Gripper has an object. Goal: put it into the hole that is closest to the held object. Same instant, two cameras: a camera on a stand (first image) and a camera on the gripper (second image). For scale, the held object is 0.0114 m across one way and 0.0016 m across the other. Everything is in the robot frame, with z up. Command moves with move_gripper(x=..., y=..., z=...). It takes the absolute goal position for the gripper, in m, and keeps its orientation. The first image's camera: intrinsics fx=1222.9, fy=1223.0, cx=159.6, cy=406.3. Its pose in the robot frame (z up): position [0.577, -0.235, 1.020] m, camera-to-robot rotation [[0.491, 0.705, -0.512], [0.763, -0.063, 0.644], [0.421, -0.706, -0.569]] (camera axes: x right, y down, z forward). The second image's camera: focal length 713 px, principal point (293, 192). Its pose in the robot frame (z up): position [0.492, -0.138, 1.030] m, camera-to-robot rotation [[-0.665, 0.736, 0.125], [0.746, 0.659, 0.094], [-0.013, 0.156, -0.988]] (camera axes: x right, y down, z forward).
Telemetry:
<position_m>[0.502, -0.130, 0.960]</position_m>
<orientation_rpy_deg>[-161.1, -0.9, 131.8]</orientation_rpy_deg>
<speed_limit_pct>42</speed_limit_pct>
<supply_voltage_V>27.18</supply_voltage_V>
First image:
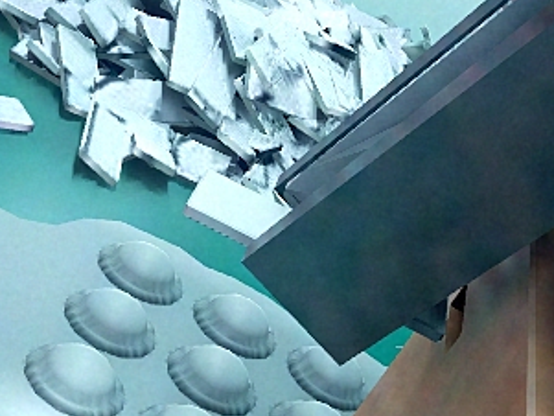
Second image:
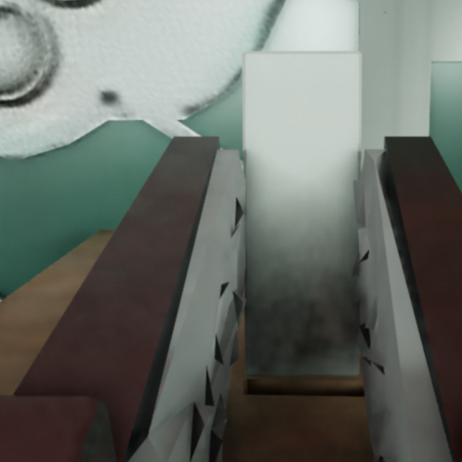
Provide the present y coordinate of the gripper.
-0.130 m
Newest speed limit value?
42%
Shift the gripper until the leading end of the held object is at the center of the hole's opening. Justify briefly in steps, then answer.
Now at [0.502, -0.130, 0.960]
Move by [0.001, 0.001, 0.000]
x: 0.502 + 0.001 = 0.503
y: -0.130 + 0.001 = -0.129
z: 0.960 + 0.000 = 0.960
So: move_gripper(x=0.503, y=-0.129, z=0.960)
